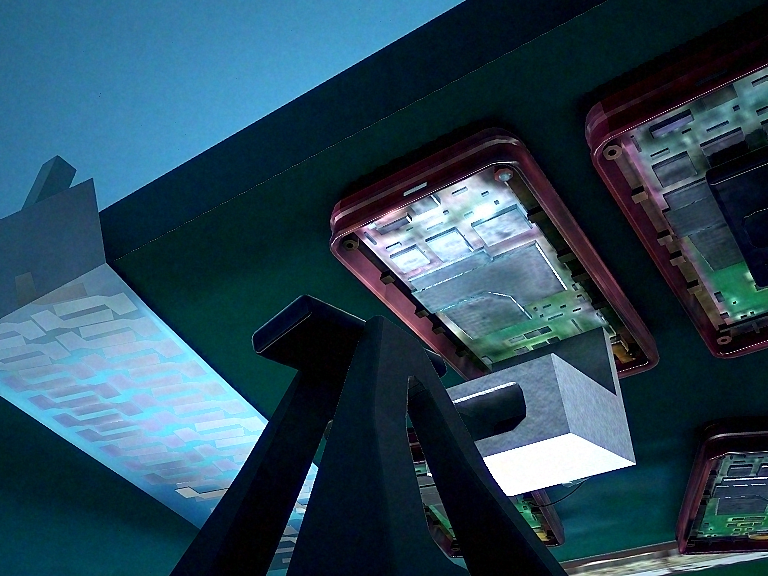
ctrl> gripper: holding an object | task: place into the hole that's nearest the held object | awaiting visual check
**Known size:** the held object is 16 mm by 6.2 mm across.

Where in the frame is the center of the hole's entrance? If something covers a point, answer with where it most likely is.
(485, 414)
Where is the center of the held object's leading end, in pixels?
(421, 381)
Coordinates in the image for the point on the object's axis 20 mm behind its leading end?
(366, 359)
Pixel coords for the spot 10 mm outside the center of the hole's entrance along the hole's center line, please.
(466, 406)
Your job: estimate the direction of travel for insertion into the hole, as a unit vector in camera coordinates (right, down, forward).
[0.55, 0.32, 0.77]
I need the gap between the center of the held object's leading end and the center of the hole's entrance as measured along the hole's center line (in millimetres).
17.4
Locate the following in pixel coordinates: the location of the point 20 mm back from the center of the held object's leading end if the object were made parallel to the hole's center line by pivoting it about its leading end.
(373, 360)
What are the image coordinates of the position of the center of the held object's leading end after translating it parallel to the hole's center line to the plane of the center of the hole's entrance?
(457, 397)
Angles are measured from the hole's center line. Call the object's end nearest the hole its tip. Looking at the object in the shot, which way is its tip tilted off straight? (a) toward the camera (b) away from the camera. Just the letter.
a
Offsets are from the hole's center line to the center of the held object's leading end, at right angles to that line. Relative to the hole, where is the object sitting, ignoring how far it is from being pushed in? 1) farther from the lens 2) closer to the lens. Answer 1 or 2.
1
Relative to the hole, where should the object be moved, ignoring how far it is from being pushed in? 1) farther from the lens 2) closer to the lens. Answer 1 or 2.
2
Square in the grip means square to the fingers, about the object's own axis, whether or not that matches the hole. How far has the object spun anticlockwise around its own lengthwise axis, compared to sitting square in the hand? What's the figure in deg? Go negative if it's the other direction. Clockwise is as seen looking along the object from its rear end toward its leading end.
6.0
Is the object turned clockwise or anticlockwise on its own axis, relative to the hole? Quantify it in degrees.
12.3° anticlockwise
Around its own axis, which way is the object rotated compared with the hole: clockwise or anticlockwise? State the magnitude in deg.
12.3° anticlockwise
